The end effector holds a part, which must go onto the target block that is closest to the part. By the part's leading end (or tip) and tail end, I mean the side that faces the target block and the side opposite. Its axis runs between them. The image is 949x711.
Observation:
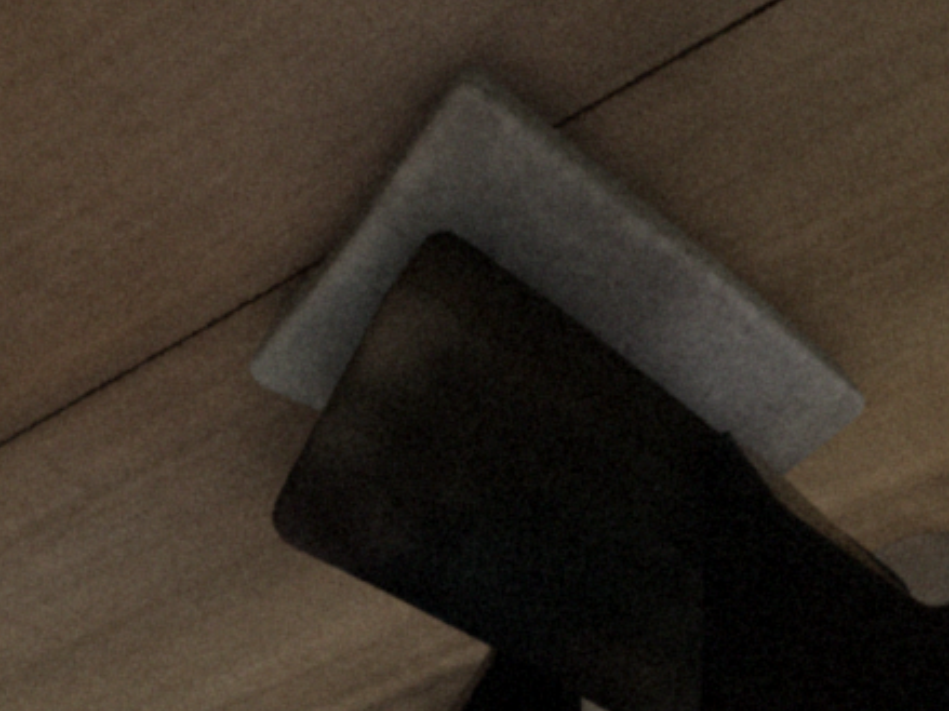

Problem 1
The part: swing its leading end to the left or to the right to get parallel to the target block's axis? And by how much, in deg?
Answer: 5° left
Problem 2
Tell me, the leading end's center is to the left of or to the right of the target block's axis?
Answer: right
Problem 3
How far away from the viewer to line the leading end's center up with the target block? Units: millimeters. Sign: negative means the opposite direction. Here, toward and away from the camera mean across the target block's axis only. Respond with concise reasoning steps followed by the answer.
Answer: Leading end at [637, 505], target block at [593, 397]
Gap along the axis ≈ 13.8 mm
Pushed straight on, it lands at [625, 454]
Its miss has a component of 62.2 px away from the viewer
Scale that way ≈ 3.27 px/mm
Offset = 62.2 / 3.27 = 19.0 mm
So: -19.0
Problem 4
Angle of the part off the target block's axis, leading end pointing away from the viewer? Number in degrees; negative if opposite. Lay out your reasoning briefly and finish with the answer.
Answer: Leading end at [637, 505]
20 mm back along its center line: [646, 588]
If it were straight, that would be at [659, 598]
The difference has a component of 10.4 px toward the viewer
At about 3.11 px/mm, that's 10.4 / 3.11 = 3.3 mm
Its tail end leans asin(3.3 / 20) = 9° that way, so its leading end points away from the viewer
So: 9
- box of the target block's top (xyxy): [241, 80, 880, 570]
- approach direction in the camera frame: [-0.12, -0.54, 0.84]
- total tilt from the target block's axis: 11°
